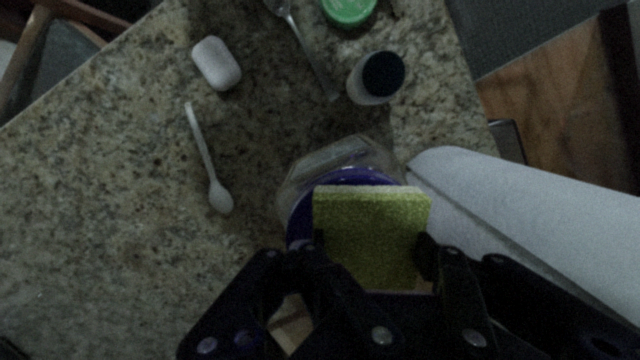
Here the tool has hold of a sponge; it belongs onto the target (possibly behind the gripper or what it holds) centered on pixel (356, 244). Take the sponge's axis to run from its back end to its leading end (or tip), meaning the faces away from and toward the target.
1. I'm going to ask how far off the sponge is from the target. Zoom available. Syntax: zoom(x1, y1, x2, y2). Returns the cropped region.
zoom(170, 80, 450, 360)
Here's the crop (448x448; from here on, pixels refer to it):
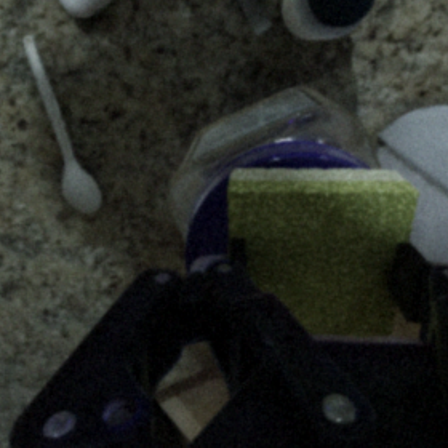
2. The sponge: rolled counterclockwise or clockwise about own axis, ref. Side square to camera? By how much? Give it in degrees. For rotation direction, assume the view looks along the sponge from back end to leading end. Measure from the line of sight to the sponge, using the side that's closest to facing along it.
Clockwise, 13 degrees
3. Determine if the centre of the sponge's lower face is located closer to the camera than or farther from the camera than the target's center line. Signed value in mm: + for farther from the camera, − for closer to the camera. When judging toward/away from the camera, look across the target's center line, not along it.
+1
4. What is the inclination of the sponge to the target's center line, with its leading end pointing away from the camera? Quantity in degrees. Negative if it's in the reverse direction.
-6
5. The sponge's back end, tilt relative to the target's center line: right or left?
Left
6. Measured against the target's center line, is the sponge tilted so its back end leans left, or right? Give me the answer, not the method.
Left
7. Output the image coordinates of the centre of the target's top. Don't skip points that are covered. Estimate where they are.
(297, 262)
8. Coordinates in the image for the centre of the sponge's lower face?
(304, 279)
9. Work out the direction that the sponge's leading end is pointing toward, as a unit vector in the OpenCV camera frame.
[0.02, -0.39, 0.92]
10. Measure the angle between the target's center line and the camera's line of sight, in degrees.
33 degrees
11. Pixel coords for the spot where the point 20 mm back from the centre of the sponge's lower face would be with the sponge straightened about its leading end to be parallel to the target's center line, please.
(311, 307)
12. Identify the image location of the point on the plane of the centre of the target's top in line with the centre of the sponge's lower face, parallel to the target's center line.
(300, 263)
